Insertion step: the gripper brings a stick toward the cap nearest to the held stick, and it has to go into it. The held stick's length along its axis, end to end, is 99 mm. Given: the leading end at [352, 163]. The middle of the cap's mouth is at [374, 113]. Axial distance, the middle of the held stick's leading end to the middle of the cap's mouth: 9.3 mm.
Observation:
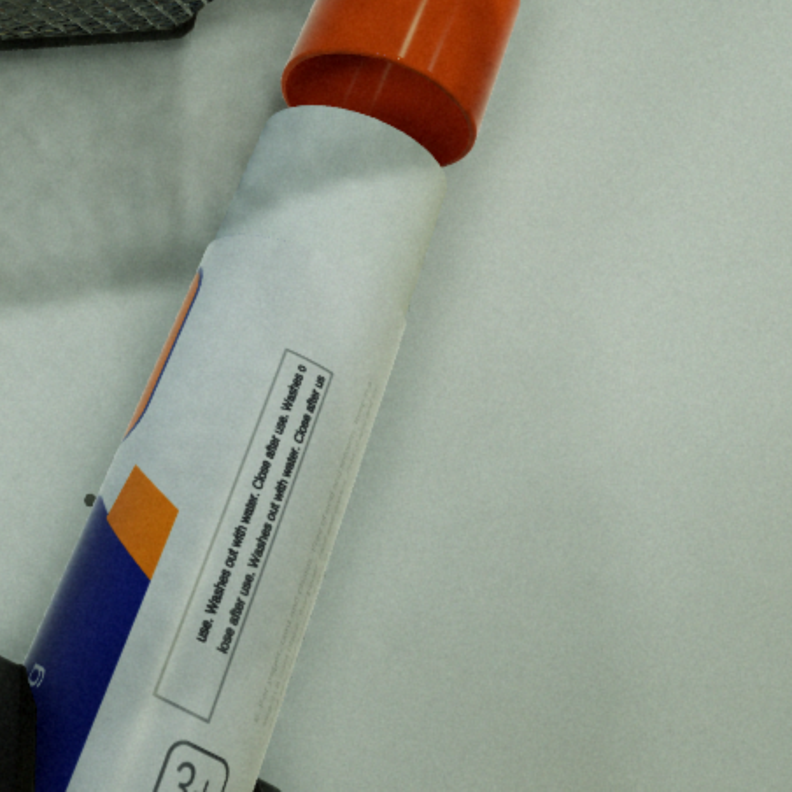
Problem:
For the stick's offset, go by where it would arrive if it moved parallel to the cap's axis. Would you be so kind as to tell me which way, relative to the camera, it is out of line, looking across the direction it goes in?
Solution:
Toward the camera

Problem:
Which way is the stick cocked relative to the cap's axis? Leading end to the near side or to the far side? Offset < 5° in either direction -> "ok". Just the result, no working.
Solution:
ok

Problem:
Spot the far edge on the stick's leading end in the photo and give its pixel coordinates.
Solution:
[336, 202]

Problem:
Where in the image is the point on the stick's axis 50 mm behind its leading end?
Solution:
[207, 537]

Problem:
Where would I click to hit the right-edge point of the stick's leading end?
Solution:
[443, 198]

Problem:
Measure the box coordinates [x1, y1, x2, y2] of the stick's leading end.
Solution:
[263, 105, 446, 215]

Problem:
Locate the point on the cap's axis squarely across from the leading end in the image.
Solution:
[352, 169]

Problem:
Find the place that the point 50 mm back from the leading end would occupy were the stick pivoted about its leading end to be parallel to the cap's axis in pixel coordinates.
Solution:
[204, 536]

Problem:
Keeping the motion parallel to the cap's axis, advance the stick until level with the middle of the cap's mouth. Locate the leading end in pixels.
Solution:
[374, 106]
